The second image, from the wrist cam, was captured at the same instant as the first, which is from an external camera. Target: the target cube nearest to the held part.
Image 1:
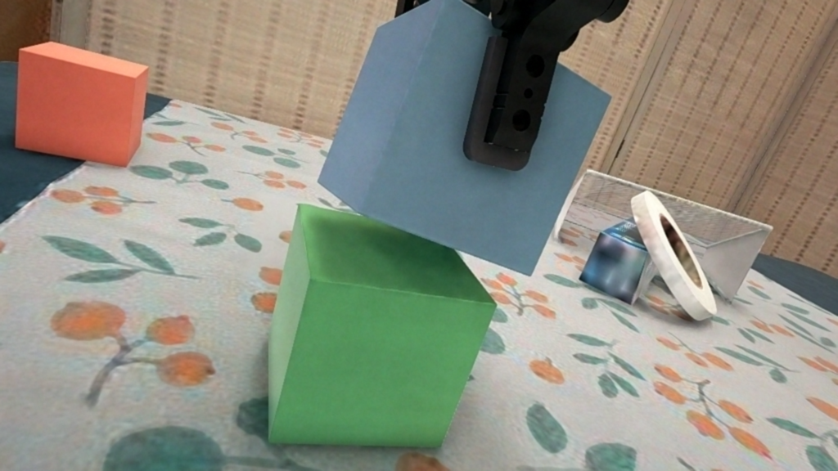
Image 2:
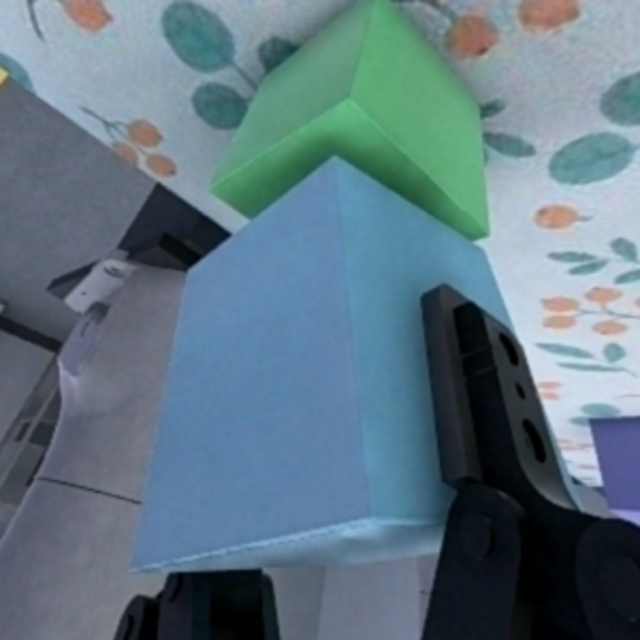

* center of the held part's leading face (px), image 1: [415, 225]
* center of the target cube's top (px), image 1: [389, 248]
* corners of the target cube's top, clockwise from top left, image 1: [297, 202], [441, 230], [499, 304], [309, 277]
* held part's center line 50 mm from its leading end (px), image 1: [464, 106]
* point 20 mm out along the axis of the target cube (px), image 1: [403, 203]
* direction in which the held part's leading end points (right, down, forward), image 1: [-0.38, 0.92, 0.09]
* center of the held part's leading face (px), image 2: [338, 259]
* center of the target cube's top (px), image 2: [343, 213]
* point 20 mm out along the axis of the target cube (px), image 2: [332, 265]
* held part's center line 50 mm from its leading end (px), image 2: [354, 439]
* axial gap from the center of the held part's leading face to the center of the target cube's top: 13 mm
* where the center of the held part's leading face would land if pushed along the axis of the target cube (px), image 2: [344, 225]
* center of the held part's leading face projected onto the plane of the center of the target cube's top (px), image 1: [405, 255]
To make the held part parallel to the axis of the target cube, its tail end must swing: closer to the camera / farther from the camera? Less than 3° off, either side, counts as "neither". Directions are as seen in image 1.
closer
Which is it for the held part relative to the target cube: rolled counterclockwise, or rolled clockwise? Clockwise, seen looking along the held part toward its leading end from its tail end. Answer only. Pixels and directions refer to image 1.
counterclockwise
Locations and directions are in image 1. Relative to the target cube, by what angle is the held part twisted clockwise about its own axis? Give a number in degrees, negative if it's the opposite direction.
-2
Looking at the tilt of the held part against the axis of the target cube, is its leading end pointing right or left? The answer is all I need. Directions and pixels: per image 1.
left
